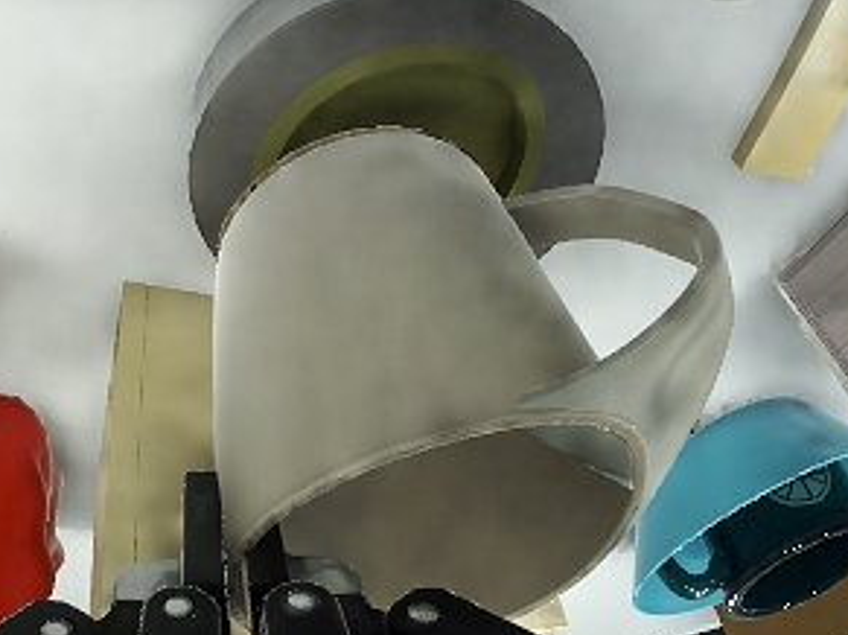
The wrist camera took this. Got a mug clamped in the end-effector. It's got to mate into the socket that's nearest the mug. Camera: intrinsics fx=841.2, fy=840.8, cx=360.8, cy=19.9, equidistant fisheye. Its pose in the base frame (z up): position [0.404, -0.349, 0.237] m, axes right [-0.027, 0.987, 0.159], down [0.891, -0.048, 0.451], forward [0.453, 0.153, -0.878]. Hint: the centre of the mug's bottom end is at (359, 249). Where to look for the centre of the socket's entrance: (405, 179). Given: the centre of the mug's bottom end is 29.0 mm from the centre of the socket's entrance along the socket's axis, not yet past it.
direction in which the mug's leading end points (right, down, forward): [-0.17, -0.39, 0.90]
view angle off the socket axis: 40°
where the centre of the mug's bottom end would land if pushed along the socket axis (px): (344, 186)
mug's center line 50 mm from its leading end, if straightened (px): (392, 387)
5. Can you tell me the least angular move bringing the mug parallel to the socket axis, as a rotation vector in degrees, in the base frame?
[0, 4, 0]
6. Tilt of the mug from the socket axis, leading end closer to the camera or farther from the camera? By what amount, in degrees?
farther, 4°
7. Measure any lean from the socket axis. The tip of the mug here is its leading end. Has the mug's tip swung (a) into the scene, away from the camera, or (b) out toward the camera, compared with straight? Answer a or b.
a
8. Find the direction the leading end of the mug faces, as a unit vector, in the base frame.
[0.07, -0.01, -1.00]
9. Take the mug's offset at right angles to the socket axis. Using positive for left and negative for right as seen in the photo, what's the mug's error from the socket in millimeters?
+18.8 mm
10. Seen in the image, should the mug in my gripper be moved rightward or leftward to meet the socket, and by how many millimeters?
Rightward, 18.8 mm
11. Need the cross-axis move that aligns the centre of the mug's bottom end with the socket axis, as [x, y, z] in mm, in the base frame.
[-0.8, 19.2, 0.0]
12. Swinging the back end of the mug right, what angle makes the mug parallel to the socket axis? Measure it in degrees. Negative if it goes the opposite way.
-1
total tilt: 4°
